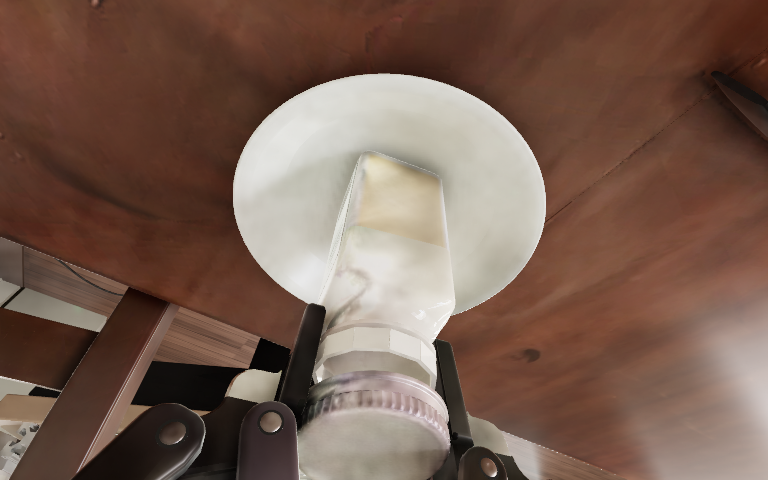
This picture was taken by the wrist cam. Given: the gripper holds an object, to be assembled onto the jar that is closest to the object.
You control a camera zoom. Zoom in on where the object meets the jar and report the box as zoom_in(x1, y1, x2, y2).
zoom_in(200, 210, 470, 480)
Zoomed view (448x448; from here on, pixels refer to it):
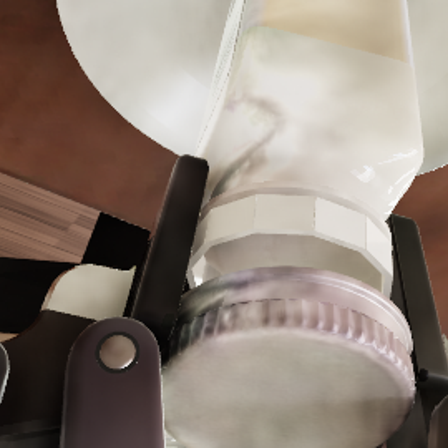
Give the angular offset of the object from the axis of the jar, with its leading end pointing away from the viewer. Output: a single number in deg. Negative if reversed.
+9
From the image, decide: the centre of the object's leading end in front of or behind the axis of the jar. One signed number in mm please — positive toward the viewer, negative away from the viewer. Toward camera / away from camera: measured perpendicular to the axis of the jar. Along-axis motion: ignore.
-2
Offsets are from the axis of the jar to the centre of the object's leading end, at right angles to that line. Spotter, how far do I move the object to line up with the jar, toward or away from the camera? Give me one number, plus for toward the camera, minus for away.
+2 mm
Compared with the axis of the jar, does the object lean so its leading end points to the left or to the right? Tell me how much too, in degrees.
4 degrees left
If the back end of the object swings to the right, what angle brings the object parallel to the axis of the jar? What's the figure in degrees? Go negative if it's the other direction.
-4
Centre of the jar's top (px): [288, 285]
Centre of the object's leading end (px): [283, 347]
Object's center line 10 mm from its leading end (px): [282, 407]
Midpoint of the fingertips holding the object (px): [287, 209]
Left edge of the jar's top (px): [184, 276]
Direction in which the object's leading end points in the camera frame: [-0.02, -0.53, 0.85]
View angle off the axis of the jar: 63 degrees
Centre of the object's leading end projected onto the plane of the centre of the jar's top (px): [288, 291]
